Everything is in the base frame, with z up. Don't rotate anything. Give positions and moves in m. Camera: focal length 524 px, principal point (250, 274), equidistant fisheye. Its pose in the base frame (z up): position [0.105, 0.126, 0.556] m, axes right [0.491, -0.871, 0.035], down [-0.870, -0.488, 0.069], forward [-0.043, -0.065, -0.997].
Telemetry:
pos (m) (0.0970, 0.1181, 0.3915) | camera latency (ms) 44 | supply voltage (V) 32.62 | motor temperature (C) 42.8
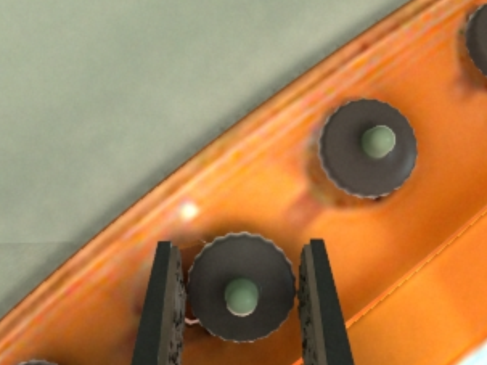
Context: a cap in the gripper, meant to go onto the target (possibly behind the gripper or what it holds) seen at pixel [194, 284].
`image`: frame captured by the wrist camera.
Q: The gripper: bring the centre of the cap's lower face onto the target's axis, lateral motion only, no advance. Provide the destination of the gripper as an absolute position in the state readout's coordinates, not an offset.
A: (0.0890, 0.1320, 0.3915)
